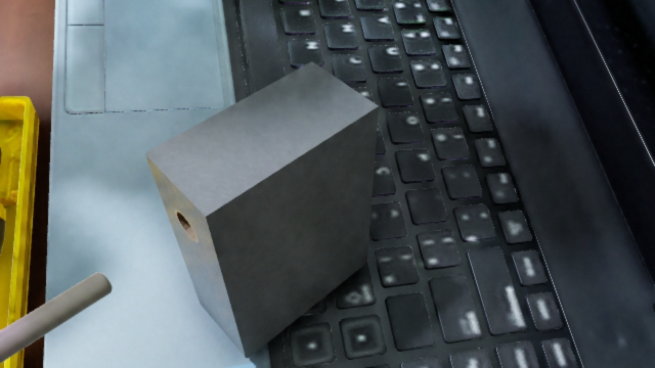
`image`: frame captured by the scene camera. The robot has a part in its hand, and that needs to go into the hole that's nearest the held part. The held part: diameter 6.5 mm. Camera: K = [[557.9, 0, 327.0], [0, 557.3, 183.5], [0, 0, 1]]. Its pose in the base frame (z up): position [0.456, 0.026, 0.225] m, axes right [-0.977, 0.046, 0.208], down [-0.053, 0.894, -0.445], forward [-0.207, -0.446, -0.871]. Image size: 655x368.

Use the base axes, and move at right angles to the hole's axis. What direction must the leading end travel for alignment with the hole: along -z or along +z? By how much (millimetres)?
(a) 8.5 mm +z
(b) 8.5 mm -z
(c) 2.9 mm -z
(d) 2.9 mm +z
a

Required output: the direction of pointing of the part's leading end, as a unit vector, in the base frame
[-0.77, -0.63, -0.09]

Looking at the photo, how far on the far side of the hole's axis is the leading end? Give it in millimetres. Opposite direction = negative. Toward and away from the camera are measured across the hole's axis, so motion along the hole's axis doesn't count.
8.7

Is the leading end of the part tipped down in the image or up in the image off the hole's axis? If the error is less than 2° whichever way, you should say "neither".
neither

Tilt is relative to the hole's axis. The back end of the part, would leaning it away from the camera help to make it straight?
Yes

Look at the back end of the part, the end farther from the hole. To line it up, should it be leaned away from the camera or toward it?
Away

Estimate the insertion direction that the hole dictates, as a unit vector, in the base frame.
[-0.79, -0.62, 0.00]
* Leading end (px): (107, 280)
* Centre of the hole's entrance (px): (186, 226)
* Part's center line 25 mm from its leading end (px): (11, 340)
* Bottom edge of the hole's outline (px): (195, 239)
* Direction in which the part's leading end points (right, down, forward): [0.71, -0.48, 0.51]
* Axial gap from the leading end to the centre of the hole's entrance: 22.8 mm
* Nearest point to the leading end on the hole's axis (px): (107, 276)
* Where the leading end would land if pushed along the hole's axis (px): (182, 232)
